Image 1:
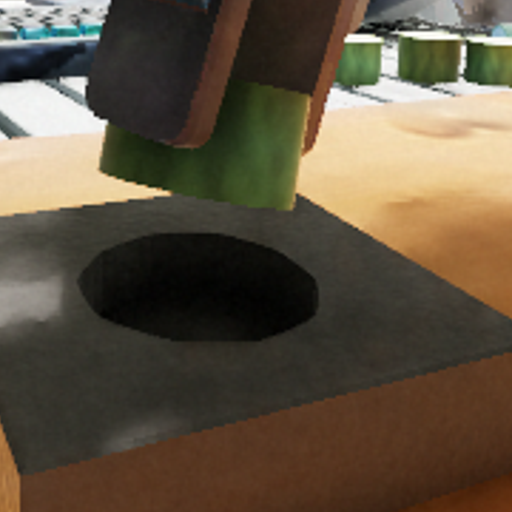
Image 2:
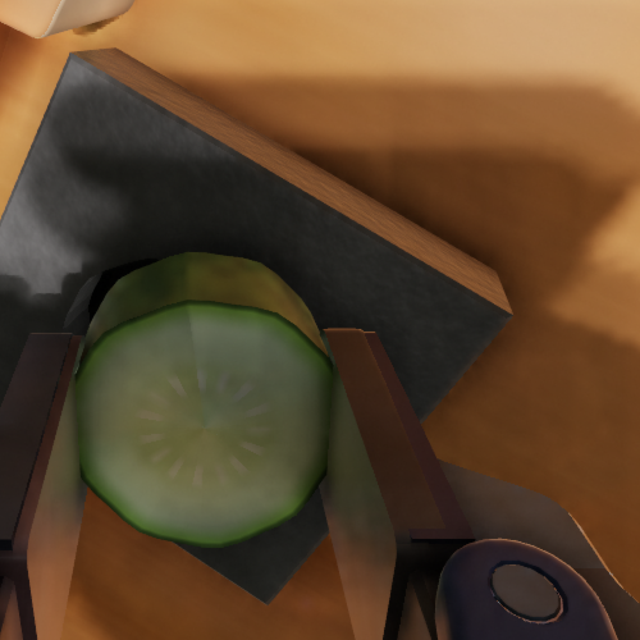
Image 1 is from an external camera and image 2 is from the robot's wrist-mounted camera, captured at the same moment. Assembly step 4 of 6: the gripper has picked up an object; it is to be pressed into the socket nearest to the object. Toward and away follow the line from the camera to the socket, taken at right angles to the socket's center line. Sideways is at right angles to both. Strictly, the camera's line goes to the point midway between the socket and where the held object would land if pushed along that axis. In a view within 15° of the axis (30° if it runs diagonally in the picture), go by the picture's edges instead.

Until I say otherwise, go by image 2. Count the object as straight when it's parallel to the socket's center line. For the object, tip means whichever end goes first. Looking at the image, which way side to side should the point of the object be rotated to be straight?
Right
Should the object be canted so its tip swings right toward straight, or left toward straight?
Right
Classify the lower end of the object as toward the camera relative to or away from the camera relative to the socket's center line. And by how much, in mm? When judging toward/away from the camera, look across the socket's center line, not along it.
toward, 11.7 mm
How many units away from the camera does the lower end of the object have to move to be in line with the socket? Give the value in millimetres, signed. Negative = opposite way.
11.7
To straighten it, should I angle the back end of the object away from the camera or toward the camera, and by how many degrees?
Away from the camera, 9 degrees
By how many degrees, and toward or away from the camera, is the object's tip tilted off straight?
9 degrees, away from the camera.
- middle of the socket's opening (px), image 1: (198, 279)
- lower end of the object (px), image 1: (195, 187)
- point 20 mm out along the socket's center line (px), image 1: (203, 165)
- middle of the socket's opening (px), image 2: (166, 363)
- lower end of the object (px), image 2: (201, 360)
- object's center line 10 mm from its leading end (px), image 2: (203, 391)
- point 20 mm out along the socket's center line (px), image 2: (126, 423)
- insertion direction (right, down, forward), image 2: [0.29, -0.30, 0.91]
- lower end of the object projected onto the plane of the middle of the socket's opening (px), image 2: (219, 328)
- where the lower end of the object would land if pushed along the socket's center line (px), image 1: (193, 248)
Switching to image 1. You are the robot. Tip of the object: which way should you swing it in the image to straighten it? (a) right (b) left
a
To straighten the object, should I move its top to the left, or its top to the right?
Top to the left
